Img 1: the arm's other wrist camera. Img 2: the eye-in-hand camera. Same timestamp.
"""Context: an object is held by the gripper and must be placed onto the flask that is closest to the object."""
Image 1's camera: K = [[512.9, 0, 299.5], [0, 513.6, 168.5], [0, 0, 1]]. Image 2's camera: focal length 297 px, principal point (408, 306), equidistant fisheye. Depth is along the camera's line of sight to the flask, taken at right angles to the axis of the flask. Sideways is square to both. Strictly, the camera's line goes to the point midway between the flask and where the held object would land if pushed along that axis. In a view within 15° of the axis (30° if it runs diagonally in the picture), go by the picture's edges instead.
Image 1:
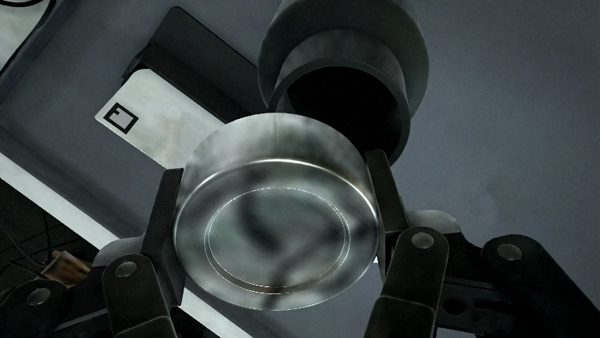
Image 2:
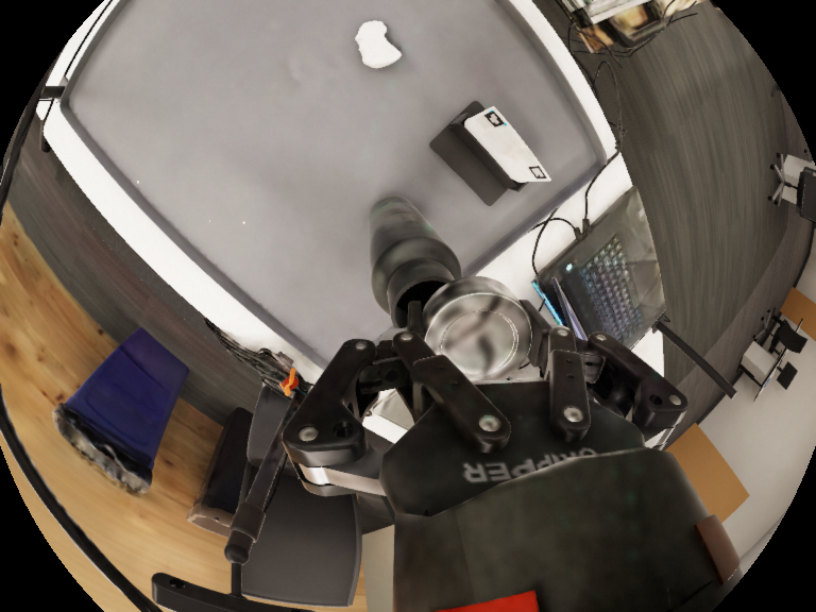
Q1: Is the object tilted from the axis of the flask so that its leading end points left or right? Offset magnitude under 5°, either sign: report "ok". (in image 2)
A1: right

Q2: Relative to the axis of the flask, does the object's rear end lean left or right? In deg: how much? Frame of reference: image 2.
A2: 6° left

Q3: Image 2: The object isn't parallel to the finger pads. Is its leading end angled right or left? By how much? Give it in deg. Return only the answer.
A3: 1° right

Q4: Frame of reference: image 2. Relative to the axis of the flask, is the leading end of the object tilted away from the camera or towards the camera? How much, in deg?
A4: 7° away

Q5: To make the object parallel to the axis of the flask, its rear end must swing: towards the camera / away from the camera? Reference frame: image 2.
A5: away
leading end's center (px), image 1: (276, 193)
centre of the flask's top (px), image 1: (337, 126)
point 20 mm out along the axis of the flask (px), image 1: (334, 156)
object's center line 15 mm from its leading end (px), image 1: (277, 226)
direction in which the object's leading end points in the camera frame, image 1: [-0.05, -0.58, 0.81]
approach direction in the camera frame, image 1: [0.11, -0.53, 0.84]
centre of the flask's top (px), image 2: (429, 311)
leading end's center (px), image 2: (471, 324)
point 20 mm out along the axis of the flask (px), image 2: (436, 329)
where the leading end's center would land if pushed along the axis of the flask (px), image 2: (457, 299)
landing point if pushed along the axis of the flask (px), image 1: (288, 146)

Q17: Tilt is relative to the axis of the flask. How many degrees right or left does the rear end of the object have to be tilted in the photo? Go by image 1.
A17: 9° left.
